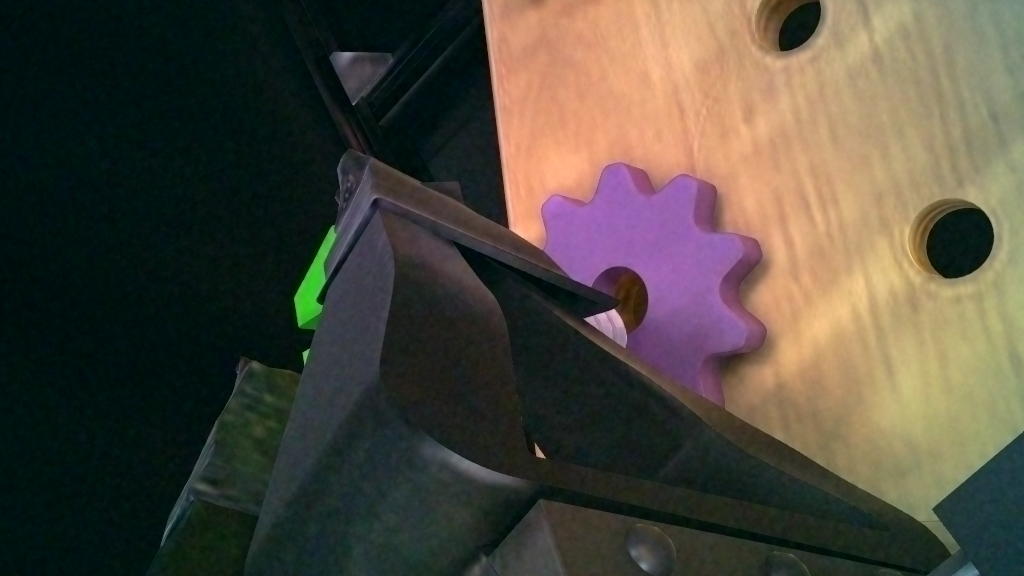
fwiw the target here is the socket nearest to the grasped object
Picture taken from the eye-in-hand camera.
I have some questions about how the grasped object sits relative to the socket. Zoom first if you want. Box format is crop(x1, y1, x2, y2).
crop(480, 210, 710, 440)
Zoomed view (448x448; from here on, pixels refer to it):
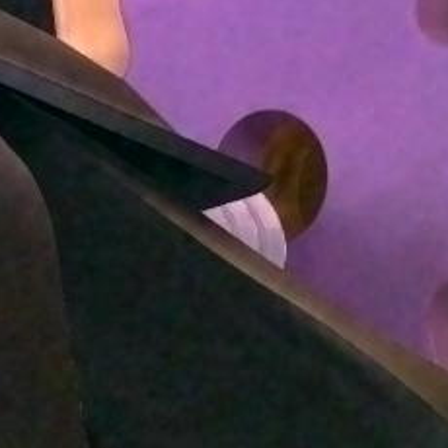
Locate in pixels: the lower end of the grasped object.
(248, 243)
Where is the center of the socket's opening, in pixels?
(267, 177)
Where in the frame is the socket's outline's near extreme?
(327, 180)
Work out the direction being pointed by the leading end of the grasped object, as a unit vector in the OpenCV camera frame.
[0.69, 0.08, 0.72]
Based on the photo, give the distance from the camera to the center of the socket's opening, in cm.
18.5 cm
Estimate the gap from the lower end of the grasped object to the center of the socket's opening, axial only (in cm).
0.52 cm
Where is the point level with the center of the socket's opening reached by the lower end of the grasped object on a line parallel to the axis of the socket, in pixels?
(276, 244)
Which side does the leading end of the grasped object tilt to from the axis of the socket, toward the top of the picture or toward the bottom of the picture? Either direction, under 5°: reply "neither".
neither
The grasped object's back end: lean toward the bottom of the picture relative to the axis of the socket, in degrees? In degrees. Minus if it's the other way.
-1
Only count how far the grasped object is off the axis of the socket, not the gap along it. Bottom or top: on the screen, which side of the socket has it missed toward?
bottom
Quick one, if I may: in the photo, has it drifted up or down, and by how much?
Down, 6.5 mm
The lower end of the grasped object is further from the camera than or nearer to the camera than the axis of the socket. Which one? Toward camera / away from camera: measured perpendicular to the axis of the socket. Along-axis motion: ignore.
nearer
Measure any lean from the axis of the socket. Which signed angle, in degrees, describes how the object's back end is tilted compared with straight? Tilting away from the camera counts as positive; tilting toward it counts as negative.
+6°
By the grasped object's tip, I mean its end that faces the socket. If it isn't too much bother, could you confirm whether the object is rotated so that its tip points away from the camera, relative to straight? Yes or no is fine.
No
